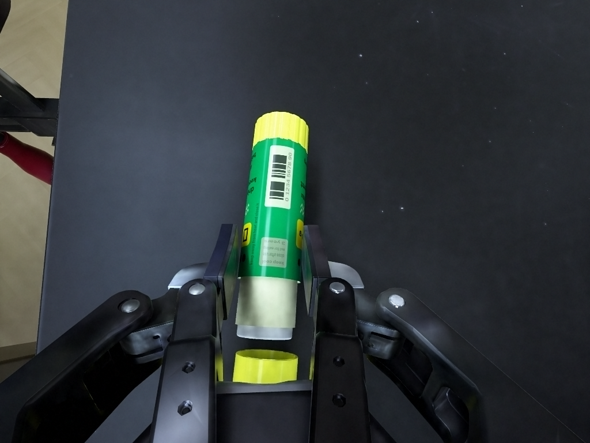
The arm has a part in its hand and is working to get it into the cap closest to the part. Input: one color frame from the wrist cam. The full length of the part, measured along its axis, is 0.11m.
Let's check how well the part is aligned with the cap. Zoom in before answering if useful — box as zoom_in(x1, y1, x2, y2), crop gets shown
zoom_in(140, 103, 480, 443)
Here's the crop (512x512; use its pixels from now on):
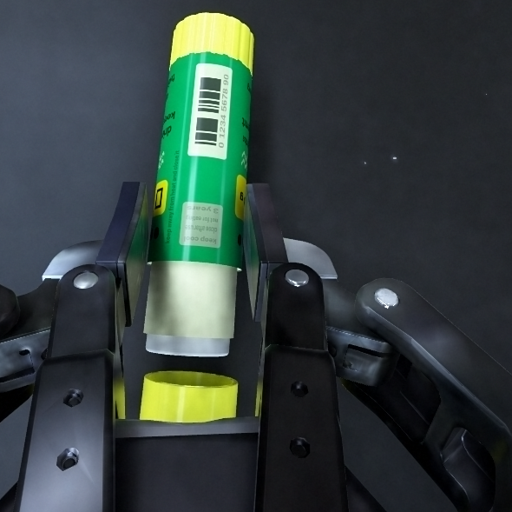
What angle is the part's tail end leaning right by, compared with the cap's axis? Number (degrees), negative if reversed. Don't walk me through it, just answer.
-1
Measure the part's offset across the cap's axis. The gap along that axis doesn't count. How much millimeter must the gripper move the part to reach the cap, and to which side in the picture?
2.1 mm to the right
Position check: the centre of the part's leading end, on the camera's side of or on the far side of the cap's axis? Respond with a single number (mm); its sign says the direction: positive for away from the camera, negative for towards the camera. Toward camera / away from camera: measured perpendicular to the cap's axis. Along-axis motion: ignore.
-16.8
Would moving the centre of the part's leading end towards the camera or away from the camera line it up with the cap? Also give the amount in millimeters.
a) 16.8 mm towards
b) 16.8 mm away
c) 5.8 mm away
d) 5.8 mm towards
b
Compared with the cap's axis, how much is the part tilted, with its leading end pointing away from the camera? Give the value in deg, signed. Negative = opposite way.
-2
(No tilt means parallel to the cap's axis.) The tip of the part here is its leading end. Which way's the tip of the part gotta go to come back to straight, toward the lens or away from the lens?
Away
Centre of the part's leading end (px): x=187, y=352
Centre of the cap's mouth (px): x=191, y=378
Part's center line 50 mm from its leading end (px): x=201, y=191
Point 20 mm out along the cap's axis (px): x=197, y=314
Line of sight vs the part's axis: 86 deg
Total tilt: 2 deg
